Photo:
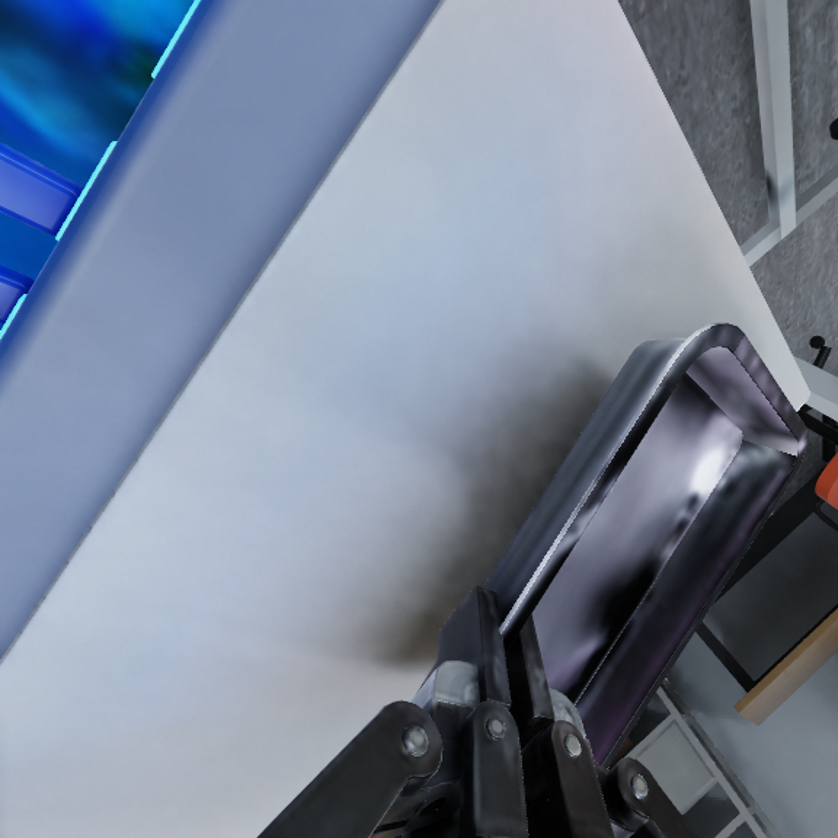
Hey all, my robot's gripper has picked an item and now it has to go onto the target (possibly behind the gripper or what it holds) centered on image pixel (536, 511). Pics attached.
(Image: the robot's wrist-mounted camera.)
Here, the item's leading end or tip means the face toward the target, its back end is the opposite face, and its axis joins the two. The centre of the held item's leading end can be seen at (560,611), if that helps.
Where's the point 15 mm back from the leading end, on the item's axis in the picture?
(583,638)
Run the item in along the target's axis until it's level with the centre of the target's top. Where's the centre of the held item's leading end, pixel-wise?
(519,544)
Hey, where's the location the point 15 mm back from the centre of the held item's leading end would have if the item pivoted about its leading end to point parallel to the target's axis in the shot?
(580,643)
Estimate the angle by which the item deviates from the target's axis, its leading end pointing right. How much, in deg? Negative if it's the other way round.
-8
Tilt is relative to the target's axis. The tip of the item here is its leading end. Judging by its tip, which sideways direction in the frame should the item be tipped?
Right
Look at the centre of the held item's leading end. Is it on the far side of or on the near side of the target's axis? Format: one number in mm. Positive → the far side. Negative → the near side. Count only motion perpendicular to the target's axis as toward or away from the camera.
13
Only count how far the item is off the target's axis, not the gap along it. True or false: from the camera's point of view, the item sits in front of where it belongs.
False
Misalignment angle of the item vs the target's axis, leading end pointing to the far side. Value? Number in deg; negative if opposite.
5
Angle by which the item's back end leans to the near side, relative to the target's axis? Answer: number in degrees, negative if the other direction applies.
5
